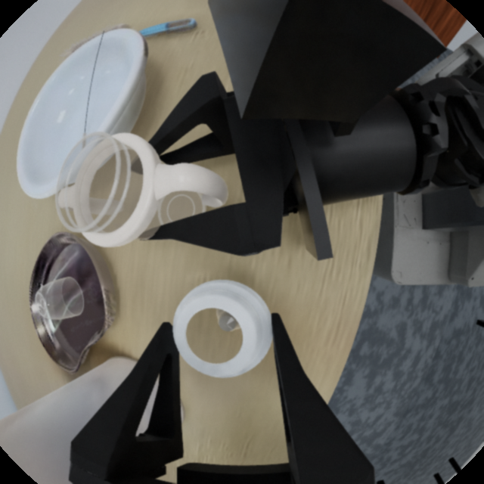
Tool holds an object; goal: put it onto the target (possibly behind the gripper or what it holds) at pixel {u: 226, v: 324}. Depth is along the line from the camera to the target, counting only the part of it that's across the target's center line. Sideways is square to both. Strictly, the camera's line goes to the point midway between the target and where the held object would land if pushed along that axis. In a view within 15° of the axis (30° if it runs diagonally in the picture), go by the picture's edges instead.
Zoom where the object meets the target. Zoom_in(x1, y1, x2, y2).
zoom_in(150, 250, 290, 390)
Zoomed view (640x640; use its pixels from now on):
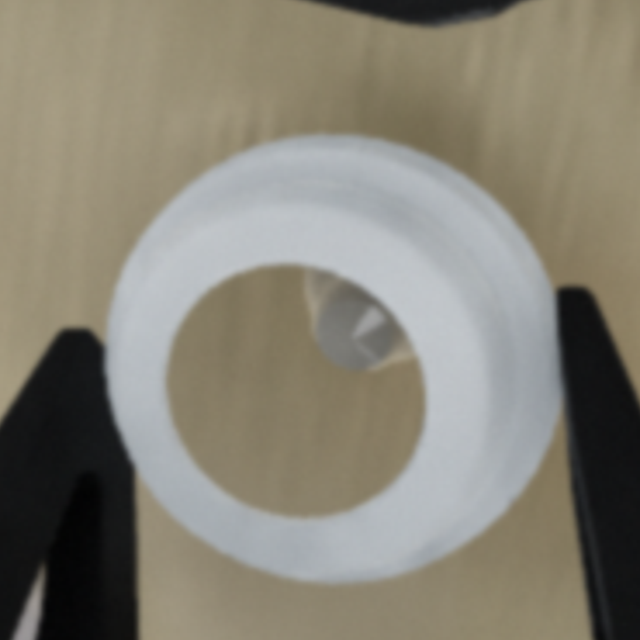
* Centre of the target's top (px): (352, 337)
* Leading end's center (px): (336, 358)
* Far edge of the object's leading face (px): (225, 527)
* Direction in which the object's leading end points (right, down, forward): [0.10, 0.23, 0.97]
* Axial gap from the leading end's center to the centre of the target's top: 7 mm
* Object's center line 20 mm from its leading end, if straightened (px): (287, 435)
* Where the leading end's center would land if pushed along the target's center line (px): (350, 334)
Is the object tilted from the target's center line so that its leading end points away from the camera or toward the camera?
Away
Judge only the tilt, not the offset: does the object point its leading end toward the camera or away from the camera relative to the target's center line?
Away
